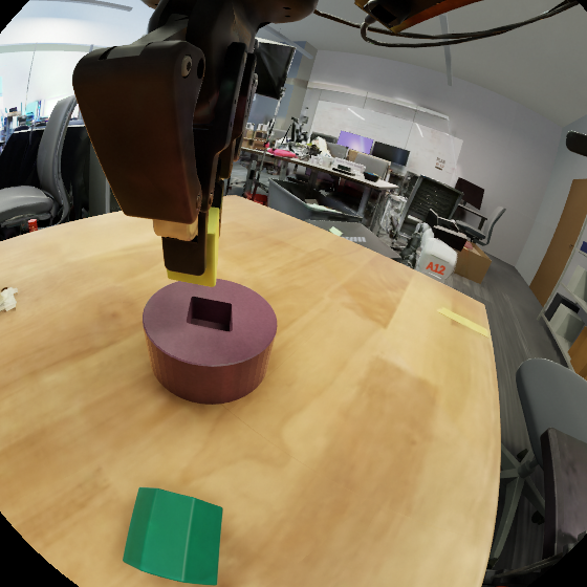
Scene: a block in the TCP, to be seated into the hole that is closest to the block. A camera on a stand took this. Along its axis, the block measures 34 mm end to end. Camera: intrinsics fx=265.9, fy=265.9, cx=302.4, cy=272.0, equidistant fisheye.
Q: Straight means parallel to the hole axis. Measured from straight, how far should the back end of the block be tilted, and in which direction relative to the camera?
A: 10°, away from the camera

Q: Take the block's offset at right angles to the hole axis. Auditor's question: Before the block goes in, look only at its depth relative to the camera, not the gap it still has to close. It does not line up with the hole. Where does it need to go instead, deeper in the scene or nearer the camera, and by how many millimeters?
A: Deeper in the scene, 2.1 mm

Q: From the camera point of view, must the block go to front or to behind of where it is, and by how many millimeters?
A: To behind, 2.1 mm

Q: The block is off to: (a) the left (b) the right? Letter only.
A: a

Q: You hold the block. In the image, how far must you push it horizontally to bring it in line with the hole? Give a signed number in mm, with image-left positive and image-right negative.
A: -11.6 mm

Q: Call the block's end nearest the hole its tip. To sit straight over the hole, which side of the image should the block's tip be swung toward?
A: Left
